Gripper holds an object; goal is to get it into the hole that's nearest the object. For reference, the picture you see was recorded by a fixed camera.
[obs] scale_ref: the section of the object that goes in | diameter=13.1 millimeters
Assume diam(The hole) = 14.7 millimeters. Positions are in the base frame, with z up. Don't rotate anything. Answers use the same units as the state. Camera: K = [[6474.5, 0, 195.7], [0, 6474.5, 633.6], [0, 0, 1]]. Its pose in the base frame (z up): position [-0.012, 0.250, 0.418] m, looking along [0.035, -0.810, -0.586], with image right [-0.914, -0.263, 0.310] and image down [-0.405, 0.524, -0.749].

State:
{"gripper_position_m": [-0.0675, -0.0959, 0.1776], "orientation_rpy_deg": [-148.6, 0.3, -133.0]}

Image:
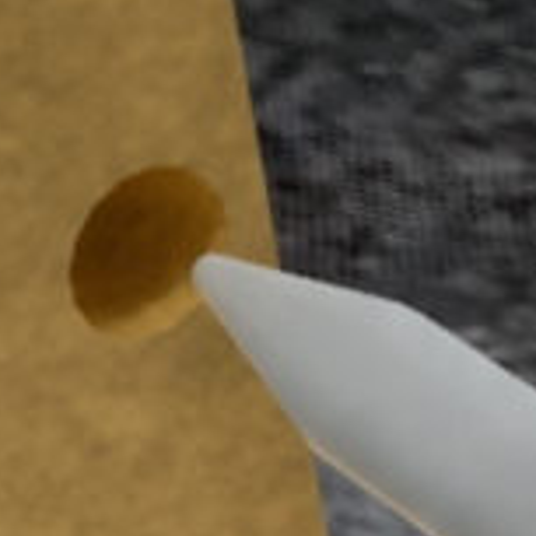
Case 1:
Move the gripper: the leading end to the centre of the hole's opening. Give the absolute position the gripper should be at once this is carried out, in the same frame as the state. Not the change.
[-0.0623, -0.1020, 0.1730]
